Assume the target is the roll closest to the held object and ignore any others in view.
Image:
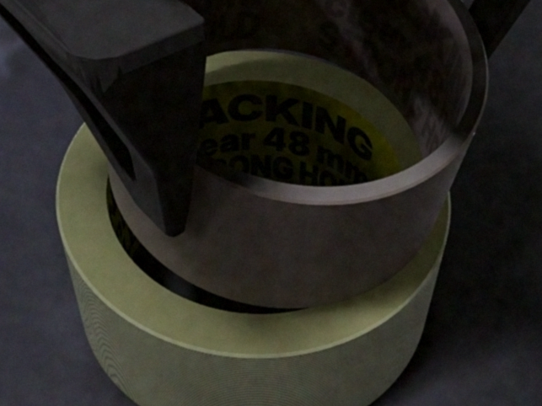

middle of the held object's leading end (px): (281, 164)
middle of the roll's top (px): (261, 188)
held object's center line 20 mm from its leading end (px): (291, 117)
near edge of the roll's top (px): (256, 358)
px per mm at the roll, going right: 3.9
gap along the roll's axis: 6.5 mm
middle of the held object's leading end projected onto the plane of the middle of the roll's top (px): (281, 179)
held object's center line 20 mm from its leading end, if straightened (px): (283, 112)

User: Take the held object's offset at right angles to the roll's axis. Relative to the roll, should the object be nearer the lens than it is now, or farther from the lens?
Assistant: Nearer

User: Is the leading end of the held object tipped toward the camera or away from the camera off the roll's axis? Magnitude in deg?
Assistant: 4.1° away

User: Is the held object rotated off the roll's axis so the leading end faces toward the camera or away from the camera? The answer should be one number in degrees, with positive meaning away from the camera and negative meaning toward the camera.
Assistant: 4.1
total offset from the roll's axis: 5.9 mm
